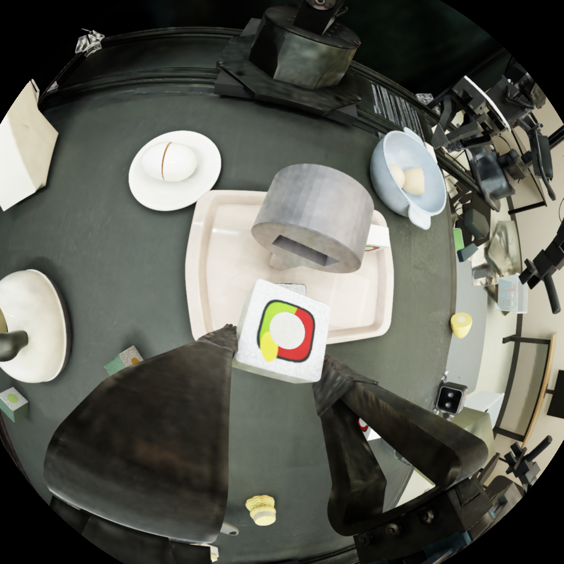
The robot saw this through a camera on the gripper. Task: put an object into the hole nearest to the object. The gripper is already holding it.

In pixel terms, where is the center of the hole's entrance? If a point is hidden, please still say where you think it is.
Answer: (304, 252)

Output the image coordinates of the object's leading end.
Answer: (287, 300)

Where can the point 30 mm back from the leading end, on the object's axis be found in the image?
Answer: (274, 359)

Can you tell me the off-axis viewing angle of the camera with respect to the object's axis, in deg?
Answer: 63°

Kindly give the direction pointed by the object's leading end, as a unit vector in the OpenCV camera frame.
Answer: [0.20, -0.83, 0.52]

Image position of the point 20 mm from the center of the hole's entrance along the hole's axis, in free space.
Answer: (293, 283)

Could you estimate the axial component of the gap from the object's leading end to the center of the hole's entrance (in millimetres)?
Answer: 32.1 mm

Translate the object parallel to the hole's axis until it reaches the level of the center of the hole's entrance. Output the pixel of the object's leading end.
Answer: (307, 241)

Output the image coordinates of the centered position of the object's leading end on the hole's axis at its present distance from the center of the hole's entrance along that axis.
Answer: (287, 302)

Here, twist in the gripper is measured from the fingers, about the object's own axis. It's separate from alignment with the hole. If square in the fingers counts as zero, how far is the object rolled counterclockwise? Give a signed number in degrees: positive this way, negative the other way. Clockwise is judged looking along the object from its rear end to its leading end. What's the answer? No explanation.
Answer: +1

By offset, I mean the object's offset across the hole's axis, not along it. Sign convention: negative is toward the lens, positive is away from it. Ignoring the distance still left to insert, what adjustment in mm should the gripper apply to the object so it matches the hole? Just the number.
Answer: 19.7

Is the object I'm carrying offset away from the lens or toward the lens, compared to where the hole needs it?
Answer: It's offset toward the lens.

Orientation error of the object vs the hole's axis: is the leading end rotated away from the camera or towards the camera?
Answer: Away

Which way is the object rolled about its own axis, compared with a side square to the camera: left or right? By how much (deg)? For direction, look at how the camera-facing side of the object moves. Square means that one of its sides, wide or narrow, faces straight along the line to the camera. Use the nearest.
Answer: Right, 17°
